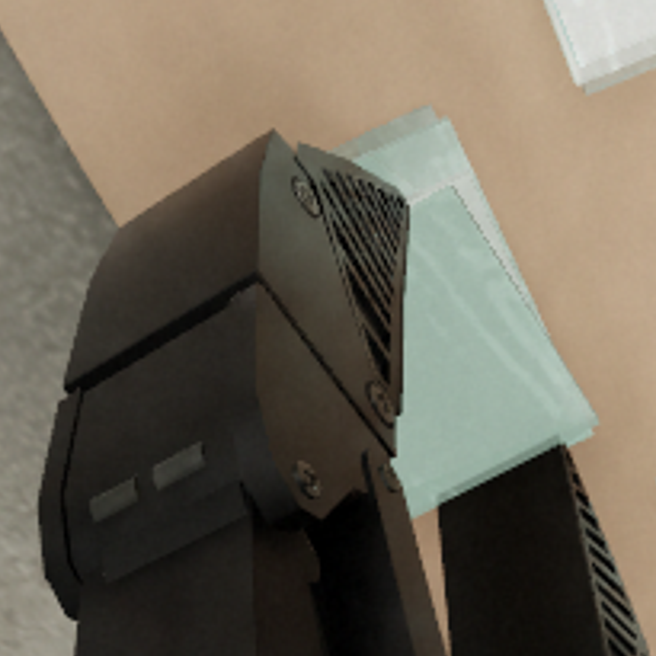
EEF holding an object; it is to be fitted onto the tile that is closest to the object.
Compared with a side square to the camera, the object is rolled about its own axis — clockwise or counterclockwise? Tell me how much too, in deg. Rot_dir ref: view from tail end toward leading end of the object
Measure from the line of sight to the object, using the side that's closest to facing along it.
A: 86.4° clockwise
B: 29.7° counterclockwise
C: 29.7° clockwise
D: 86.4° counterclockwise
B

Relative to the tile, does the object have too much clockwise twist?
No.

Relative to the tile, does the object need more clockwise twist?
Yes.

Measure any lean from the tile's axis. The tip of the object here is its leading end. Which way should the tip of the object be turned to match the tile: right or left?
Left

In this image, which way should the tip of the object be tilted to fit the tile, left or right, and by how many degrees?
Left, 3.2 degrees
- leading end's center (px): (422, 365)
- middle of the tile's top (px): (417, 352)
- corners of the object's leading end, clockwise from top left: (236, 309), (451, 182), (597, 414), (397, 516)
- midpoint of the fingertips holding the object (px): (423, 354)
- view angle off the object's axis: 28.9°
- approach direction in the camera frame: [-0.08, -0.37, 0.92]
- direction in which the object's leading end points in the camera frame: [-0.02, -0.38, 0.93]
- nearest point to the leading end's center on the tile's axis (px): (419, 364)
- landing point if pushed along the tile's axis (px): (420, 353)
